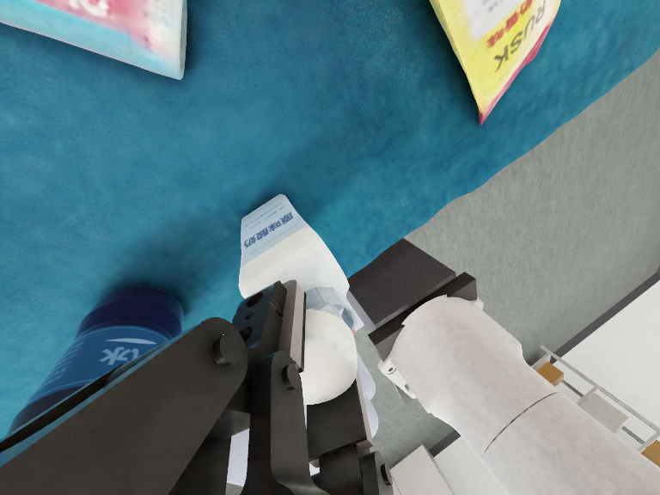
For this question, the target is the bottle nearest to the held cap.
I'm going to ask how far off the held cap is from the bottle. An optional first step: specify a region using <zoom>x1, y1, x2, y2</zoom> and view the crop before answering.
<zoom>160, 240, 350, 430</zoom>
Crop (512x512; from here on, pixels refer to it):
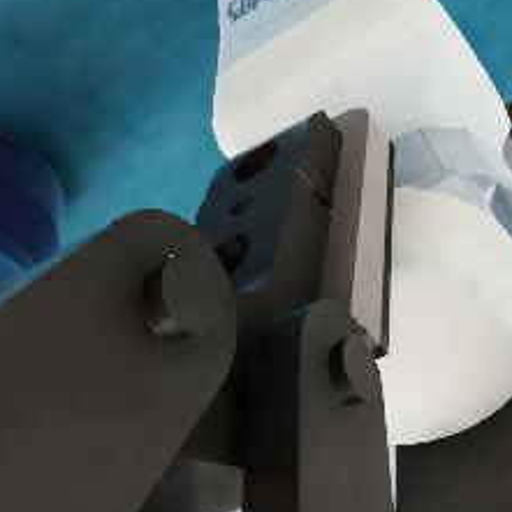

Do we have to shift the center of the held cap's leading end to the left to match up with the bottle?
No

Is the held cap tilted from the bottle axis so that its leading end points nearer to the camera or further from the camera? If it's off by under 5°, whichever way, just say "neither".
Further

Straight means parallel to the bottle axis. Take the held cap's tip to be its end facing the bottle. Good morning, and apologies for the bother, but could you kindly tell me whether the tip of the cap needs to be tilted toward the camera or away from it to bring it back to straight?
Toward

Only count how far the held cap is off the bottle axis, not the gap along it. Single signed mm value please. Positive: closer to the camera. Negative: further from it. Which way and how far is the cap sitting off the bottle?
5

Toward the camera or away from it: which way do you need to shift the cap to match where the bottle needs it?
Away

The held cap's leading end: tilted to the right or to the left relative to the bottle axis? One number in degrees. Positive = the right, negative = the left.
18

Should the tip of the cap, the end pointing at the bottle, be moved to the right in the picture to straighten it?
No

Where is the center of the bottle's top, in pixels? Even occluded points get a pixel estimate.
(440, 245)

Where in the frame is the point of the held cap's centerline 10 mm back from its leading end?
(396, 334)

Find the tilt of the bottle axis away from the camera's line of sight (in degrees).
49°

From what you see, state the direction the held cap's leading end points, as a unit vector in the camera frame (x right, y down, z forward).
[-0.04, -0.43, 0.90]

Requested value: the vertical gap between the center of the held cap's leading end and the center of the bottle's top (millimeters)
6 mm

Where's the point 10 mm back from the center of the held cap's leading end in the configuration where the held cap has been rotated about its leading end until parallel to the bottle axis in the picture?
(420, 332)

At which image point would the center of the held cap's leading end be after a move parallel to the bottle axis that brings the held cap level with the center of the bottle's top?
(388, 248)

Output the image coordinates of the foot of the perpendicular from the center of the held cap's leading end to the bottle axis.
(453, 273)
